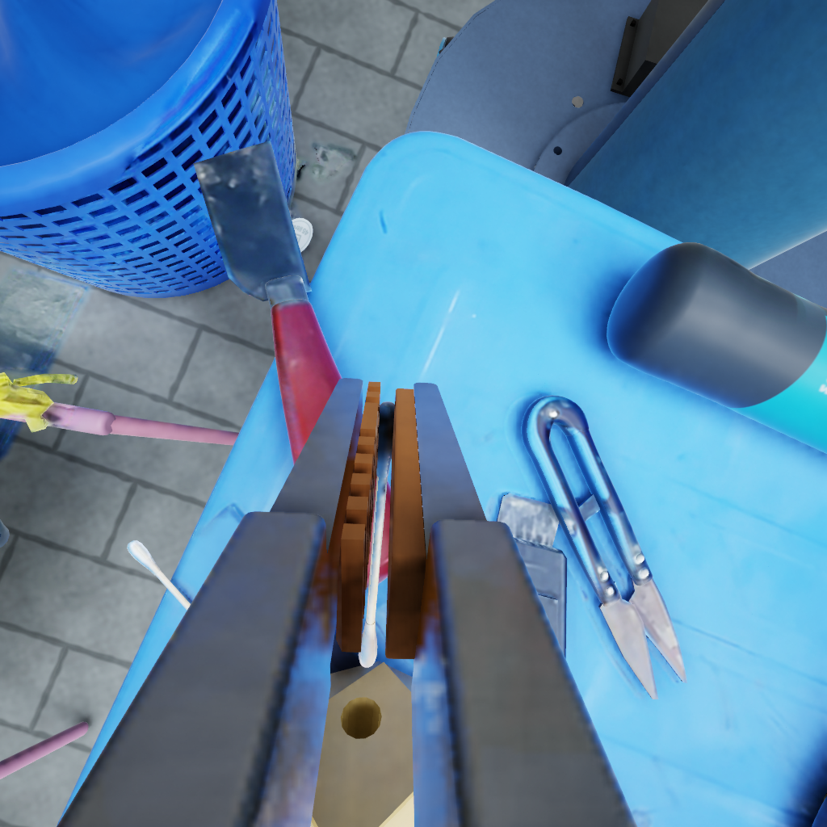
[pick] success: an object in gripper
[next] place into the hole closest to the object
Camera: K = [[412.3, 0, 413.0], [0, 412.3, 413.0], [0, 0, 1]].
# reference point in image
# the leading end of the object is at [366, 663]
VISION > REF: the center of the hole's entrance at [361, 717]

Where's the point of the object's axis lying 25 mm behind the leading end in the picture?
[372, 589]
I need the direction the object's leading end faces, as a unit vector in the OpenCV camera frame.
[-0.10, 0.91, 0.41]
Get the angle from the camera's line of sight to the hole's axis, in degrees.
36
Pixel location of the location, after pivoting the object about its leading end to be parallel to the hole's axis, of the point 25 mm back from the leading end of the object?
[374, 578]
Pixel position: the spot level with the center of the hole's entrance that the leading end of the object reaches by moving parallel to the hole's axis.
[362, 710]
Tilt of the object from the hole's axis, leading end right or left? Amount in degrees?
0°
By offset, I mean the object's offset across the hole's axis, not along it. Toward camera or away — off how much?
1.7 mm away from the camera.
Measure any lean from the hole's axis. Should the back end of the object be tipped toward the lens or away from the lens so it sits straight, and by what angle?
Away from the lens, 7°
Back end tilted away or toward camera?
toward
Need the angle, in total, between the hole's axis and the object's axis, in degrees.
7
